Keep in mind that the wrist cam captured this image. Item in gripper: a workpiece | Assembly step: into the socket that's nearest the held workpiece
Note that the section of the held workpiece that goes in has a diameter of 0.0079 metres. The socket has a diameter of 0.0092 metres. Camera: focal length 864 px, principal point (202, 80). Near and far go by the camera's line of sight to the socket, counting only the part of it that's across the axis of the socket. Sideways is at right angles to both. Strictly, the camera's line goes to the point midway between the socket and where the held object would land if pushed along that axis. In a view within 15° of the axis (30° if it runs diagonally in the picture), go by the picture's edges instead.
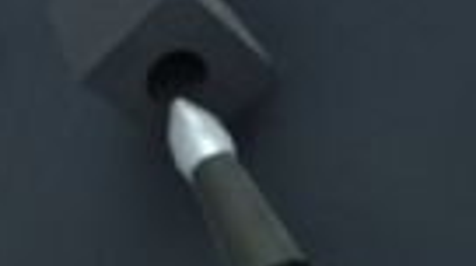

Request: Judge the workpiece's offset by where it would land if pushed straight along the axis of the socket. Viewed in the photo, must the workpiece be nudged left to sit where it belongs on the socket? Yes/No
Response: No
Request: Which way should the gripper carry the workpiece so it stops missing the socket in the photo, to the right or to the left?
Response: It should carry it to the right.
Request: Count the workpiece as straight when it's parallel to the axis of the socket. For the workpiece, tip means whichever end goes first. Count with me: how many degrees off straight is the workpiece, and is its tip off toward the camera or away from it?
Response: 10.3 degrees, toward the camera.
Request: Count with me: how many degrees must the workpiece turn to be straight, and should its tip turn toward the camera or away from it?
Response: 10.3 degrees, away from the camera.
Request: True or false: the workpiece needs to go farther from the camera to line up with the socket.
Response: False
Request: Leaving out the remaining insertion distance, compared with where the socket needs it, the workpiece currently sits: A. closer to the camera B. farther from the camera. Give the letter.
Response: B
